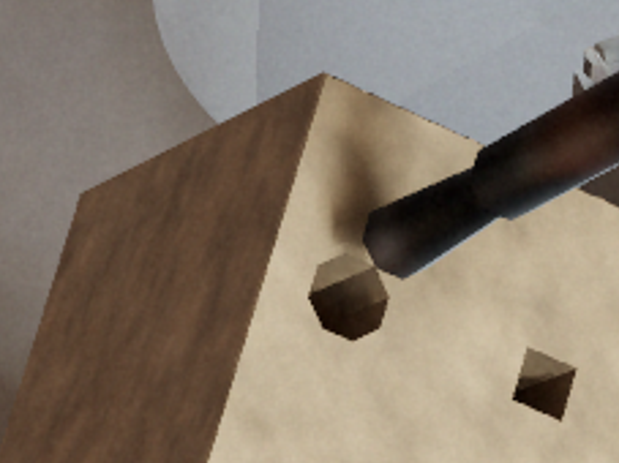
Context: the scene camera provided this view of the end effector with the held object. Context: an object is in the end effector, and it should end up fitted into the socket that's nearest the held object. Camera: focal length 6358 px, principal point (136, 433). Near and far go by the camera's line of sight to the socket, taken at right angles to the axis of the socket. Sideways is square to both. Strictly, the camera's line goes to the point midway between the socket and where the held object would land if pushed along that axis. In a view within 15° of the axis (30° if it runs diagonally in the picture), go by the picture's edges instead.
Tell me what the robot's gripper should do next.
Tilt the object's tail end 3 degrees down in the image and 4 degrees closer to the camera, pivoting on its leading end. Move the object 2.7 mm down in the image and 2.8 mm closer to the camera. Then guide it straight in.
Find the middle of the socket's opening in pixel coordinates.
(348, 297)
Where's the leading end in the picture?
(391, 244)
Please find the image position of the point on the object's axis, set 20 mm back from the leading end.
(507, 180)
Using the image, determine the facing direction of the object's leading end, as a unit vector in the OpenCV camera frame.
[-0.45, 0.24, 0.86]
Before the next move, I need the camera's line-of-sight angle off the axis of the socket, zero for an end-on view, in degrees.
28
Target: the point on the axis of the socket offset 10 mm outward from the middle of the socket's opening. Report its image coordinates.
(400, 275)
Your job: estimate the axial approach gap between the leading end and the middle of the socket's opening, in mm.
5.8
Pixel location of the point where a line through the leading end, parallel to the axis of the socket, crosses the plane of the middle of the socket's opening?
(362, 256)
